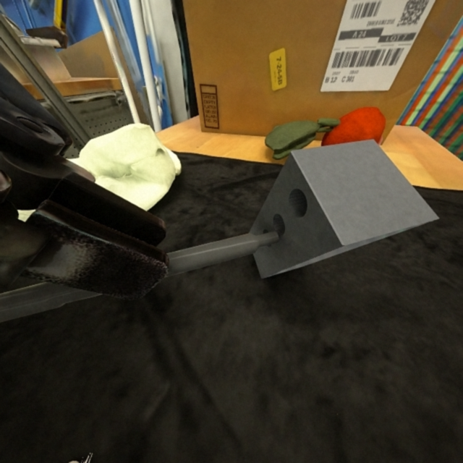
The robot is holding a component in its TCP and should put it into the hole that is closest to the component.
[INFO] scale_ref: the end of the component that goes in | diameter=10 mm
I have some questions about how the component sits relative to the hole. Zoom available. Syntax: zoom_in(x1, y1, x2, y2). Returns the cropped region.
zoom_in(220, 190, 320, 290)
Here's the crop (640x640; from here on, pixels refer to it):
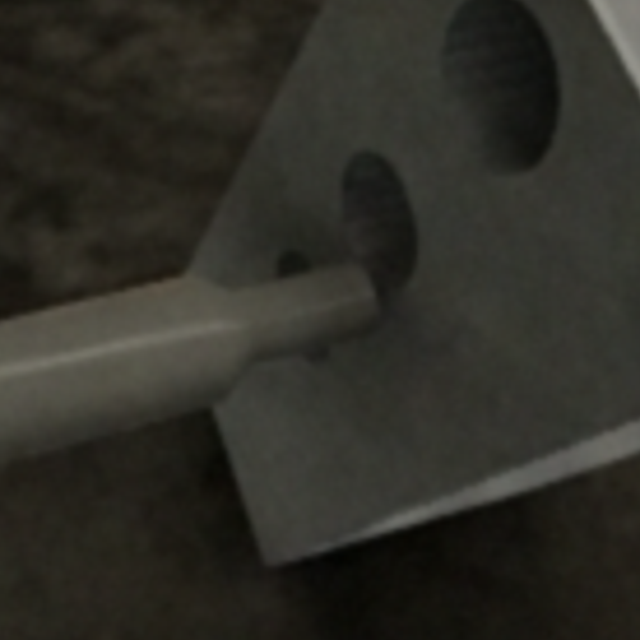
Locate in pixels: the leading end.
[359, 298]
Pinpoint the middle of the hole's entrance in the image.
[376, 221]
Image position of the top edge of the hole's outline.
[358, 151]
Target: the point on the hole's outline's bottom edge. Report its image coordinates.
[395, 292]
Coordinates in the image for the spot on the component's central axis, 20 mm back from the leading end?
[117, 361]
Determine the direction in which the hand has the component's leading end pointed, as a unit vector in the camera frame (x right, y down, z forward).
[0.96, -0.23, 0.17]
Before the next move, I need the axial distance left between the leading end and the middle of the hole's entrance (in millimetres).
1.5 mm
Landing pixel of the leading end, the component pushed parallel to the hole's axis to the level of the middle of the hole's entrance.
[377, 294]
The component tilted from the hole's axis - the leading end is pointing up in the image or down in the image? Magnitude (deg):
0°
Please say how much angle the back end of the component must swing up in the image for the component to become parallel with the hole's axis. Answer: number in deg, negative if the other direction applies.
0
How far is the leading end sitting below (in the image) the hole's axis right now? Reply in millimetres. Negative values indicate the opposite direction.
5.5
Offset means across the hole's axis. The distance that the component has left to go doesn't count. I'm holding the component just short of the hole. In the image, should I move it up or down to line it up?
up
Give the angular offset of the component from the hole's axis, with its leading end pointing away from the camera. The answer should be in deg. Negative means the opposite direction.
-1
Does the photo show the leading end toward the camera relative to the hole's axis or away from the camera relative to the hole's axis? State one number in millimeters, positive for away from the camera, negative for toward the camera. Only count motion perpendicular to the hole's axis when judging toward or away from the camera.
2.9
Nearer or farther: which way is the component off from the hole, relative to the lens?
Farther
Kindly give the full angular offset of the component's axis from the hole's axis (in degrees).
1°
